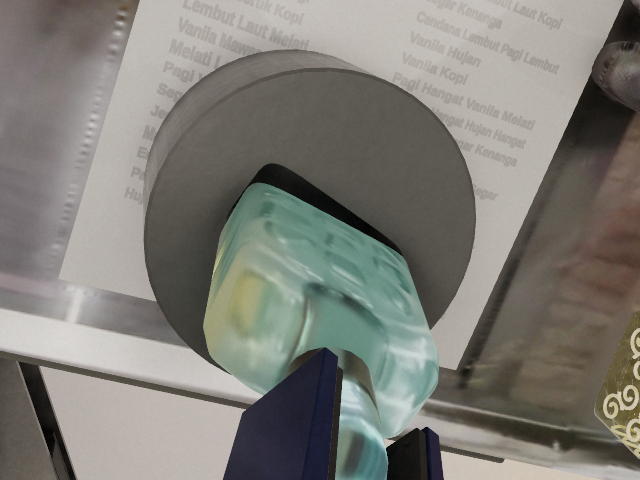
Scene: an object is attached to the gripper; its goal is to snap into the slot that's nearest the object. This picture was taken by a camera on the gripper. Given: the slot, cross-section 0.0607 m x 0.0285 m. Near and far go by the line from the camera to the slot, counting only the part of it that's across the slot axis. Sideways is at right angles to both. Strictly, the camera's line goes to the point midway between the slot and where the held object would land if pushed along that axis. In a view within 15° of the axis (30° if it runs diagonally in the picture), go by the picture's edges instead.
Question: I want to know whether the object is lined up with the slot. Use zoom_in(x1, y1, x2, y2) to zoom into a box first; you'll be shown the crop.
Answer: zoom_in(130, 50, 520, 440)
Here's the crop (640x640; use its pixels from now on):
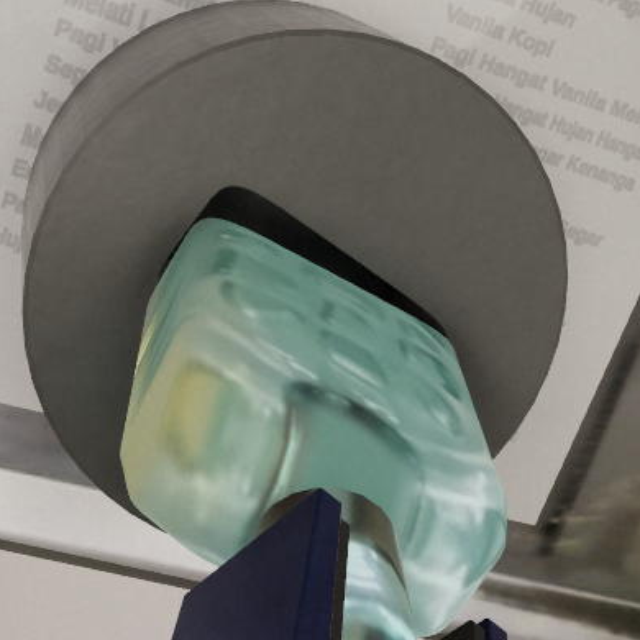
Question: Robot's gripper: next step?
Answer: Swing the object's tail end 10 deg to the right, pivoting on its leading end. Roll it 8 deg clockwise, as seen from its tail end. Move the object 2.7 mm to the right and 0.8 mm nearer to the camera. Then slide it straight in.
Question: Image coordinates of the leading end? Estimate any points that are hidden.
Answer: (302, 329)
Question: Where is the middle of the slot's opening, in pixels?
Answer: (307, 312)
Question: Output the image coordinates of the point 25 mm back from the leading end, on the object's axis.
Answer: (308, 386)
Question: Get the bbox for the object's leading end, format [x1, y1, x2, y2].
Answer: [138, 203, 463, 445]
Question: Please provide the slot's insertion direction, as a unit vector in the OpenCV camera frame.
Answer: [-0.21, -0.33, 0.92]
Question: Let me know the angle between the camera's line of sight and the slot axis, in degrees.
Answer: 23
